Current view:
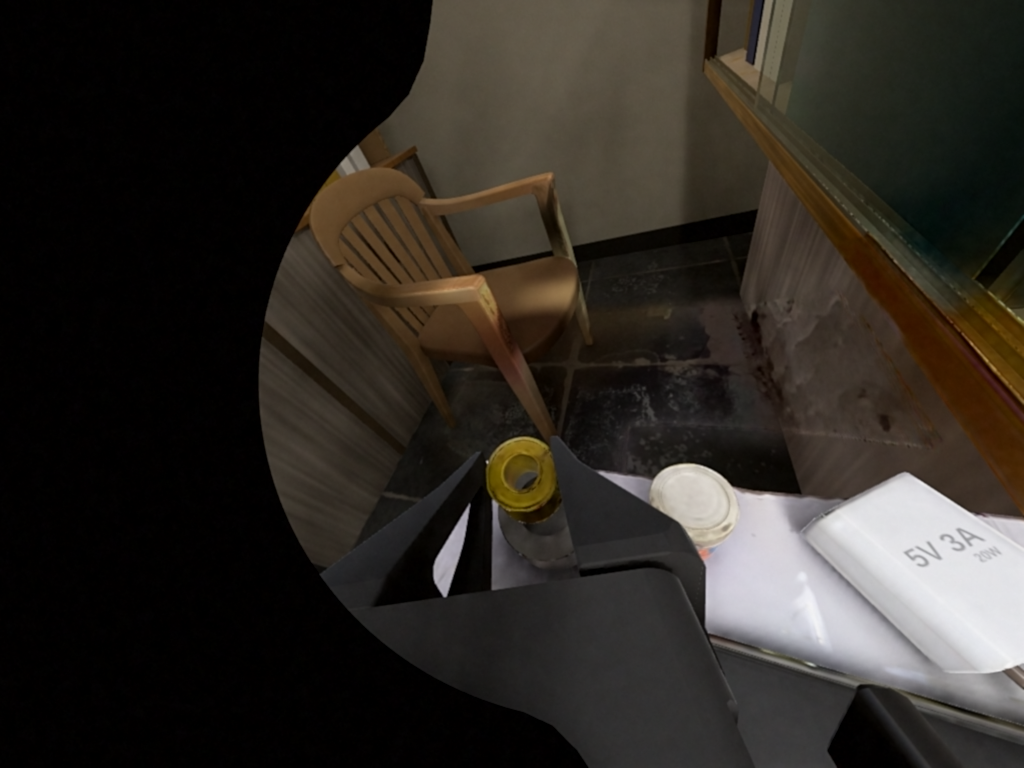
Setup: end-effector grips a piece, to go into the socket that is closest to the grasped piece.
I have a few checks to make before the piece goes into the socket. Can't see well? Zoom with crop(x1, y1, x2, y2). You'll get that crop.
crop(500, 410, 650, 560)
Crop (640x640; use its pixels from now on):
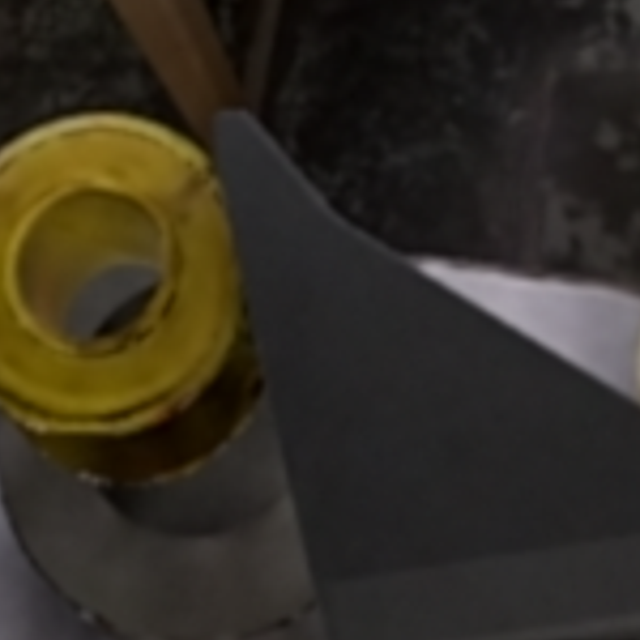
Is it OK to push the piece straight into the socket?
Not yet. Swing the piece's top 4° to the left and 7° toward the top of the picture, pivoting on its bottom. Move the piece 2.8 mm toward the top of the picture. Then slide it straight in.
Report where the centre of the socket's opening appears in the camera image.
(192, 397)
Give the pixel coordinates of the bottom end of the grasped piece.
(129, 328)
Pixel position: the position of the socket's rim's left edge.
(68, 414)
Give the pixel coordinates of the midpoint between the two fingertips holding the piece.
(84, 195)
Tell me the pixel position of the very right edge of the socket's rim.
(323, 380)
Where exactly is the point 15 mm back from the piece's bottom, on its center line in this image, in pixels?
(99, 281)
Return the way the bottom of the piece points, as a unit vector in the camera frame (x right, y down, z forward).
[0.25, 0.58, 0.78]
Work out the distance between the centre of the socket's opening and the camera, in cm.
17.4 cm
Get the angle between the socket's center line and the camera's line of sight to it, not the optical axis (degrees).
25
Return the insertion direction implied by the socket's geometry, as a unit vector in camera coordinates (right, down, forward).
[0.32, 0.65, 0.69]
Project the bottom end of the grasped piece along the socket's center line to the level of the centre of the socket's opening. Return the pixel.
(191, 420)
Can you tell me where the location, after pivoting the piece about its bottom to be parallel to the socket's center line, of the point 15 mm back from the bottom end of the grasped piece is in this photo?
(87, 266)
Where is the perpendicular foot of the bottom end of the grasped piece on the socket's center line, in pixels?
(132, 303)
